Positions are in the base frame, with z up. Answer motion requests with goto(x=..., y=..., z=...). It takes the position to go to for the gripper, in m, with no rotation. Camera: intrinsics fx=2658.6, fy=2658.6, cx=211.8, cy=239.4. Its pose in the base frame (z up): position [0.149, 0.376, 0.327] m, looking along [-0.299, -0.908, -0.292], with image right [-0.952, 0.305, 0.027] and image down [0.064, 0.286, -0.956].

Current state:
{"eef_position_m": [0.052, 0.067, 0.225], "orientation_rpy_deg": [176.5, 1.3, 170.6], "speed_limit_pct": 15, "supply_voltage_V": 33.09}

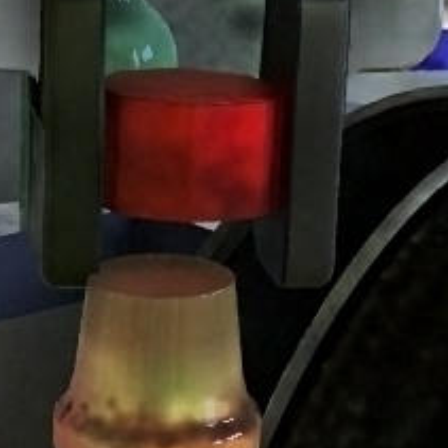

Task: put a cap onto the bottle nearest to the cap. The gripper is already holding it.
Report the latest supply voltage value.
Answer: 33.09 V

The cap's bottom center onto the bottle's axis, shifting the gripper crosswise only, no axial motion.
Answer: goto(x=0.057, y=0.075, z=0.225)

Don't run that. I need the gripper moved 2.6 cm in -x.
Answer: goto(x=0.026, y=0.067, z=0.225)
